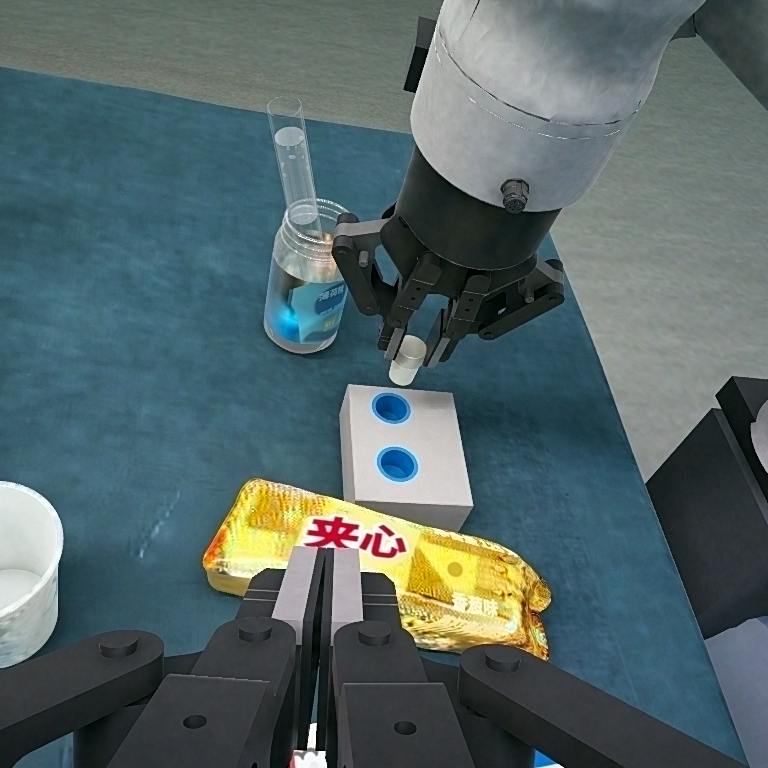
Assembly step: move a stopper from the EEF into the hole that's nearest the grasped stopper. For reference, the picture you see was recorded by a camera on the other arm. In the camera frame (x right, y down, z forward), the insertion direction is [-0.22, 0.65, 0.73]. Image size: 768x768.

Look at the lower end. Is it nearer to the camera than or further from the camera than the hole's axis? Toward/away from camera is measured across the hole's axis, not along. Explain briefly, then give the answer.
Lower end at (400, 376), hole at (391, 407)
Gap along the axis ≈ 29.6 mm
Pushed straight in, it lands at (390, 404)
Its miss has a component of 3.3 px further from the camera
Scale that way ≈ 1.07 px/mm
Offset = 3.3 / 1.07 = 3.1 mm
Final answer: further
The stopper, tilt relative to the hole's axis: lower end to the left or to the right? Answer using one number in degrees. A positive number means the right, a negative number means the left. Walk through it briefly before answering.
Lower end at (400, 376)
30 mm back along its center line: (411, 346)
If it were straight, that would be at (411, 346)
The difference has a component of 0.2 px to the right
At about 1.55 px/mm, that's 0.2 / 1.55 = 0.1 mm
Its top leans asin(0.1 / 30) = 0° that way
Final answer: 0
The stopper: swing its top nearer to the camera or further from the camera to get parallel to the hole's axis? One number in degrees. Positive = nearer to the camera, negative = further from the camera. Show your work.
If it were straight, the stopper would be seen about 44° from end-on
It's seen about 44° from end-on
Its top leans 44 - 44 = 0°
Final answer: 0
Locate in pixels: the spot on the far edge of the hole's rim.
(395, 396)
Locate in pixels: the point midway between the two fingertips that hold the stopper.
(412, 346)
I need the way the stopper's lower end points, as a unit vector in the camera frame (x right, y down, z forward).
[-0.22, 0.65, 0.73]
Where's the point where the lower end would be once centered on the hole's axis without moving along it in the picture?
(401, 380)
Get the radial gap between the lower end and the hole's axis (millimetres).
3.3 mm
